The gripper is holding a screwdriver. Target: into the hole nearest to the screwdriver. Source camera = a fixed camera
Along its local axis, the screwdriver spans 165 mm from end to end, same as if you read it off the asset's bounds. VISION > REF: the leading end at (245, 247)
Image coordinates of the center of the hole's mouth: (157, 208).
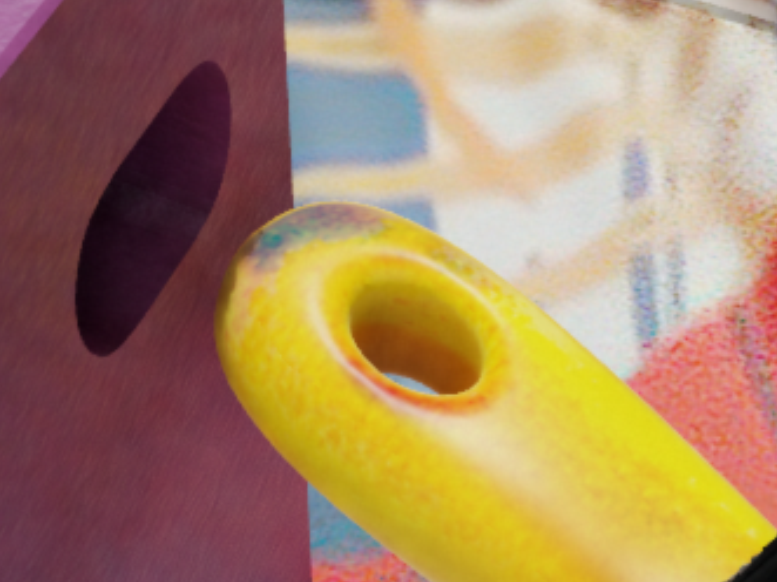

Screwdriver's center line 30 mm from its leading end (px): (562, 510)
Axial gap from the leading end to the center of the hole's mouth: 2.0 mm
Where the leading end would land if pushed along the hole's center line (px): (220, 238)
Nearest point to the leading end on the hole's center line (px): (184, 218)

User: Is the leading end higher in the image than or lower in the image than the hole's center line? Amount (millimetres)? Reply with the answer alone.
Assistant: Lower, 0.4 mm

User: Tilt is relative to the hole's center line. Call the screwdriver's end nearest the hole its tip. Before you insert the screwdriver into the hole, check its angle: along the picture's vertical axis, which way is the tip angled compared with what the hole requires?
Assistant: Up

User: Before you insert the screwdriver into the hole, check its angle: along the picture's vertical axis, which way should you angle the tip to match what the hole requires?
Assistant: Down

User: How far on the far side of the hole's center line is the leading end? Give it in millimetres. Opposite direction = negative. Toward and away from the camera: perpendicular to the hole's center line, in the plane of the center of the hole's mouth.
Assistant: 13.7

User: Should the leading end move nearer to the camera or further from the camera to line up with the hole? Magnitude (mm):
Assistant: Nearer, 13.7 mm

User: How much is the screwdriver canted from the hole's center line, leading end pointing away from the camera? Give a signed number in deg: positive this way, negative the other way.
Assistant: 6.6

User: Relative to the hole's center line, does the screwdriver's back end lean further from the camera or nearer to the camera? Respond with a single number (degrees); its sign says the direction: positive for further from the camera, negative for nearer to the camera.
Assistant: -6.6
